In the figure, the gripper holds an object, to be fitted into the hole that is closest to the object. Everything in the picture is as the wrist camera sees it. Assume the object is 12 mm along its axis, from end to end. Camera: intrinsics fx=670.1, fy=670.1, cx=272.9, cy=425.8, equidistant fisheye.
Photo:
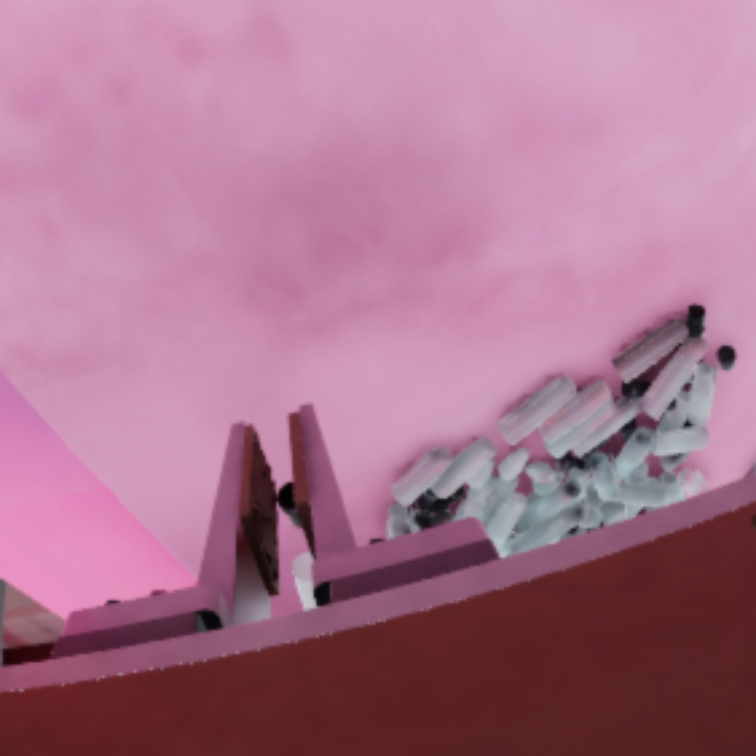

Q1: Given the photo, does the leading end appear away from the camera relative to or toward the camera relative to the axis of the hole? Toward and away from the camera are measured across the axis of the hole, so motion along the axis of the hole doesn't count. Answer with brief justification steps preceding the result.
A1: Leading end at (303, 516), hole at (308, 566)
Gap along the axis ≈ 23.1 mm
Pushed straight in, it lands at (313, 556)
Its miss has a component of 8.2 px away from the camera
Scale that way ≈ 3.01 px/mm
Offset = 8.2 / 3.01 = 2.7 mm
Answer: away

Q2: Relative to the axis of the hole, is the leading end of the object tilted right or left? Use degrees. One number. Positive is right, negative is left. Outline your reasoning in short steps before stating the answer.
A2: Leading end at (303, 516)
10 mm back along its center line: (294, 498)
If it were straight, that would be at (297, 495)
The difference has a component of 4.1 px left
At about 3.99 px/mm, that's 4.1 / 3.99 = 1.0 mm
Its back end leans asin(1.0 / 10) = 6° that way, so its leading end points right
Answer: 6

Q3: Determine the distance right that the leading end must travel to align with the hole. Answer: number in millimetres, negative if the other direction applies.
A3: -2.2
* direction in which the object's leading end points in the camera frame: [0.26, 0.56, 0.79]
